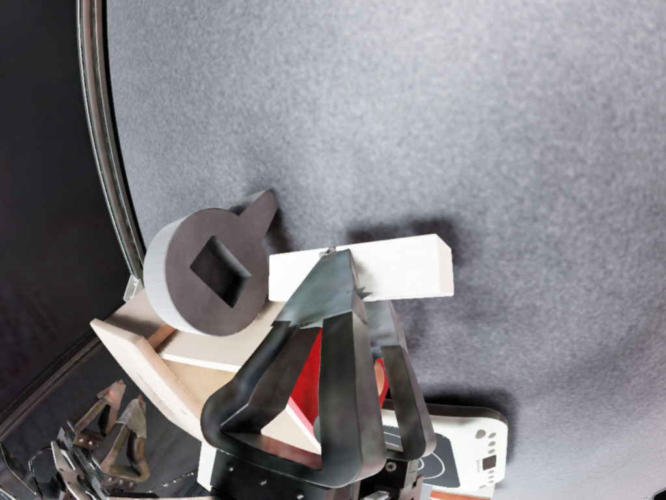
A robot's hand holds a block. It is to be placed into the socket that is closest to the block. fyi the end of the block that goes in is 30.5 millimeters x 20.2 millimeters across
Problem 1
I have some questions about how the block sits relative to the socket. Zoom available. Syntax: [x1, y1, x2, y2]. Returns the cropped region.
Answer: [100, 80, 510, 490]
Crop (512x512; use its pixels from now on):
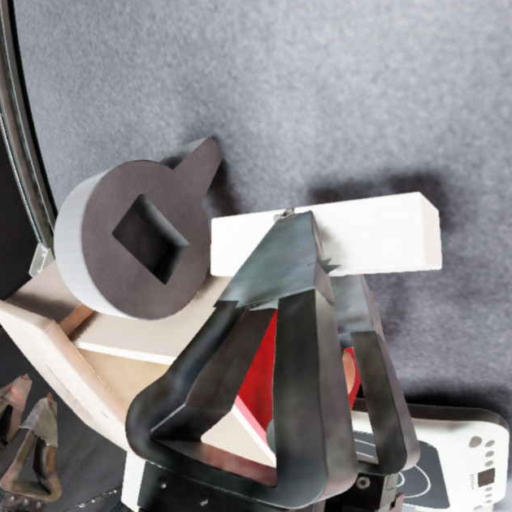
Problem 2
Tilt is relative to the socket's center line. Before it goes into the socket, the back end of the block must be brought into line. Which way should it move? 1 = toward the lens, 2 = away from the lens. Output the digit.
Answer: 1
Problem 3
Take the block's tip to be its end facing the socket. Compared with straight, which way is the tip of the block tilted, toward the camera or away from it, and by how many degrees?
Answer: Toward the camera, 6°
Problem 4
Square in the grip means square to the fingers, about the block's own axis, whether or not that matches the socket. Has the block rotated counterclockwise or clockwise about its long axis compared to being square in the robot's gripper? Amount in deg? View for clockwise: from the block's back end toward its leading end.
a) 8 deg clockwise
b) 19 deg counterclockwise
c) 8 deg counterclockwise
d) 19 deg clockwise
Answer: b
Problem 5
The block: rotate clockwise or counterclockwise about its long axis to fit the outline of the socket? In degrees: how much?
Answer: Clockwise, 35 deg
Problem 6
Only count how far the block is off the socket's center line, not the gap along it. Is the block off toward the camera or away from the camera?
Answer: away from the camera
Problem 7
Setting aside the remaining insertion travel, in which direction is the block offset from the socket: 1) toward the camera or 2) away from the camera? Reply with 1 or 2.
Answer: 2
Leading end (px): (236, 250)
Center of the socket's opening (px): (152, 239)
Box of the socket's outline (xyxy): [110, 191, 189, 285]
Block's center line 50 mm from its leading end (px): (361, 240)
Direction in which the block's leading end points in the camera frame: [-0.86, 0.11, 0.50]
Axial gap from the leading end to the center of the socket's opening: 34.3 mm
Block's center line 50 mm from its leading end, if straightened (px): (355, 240)
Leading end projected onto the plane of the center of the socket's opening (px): (180, 253)
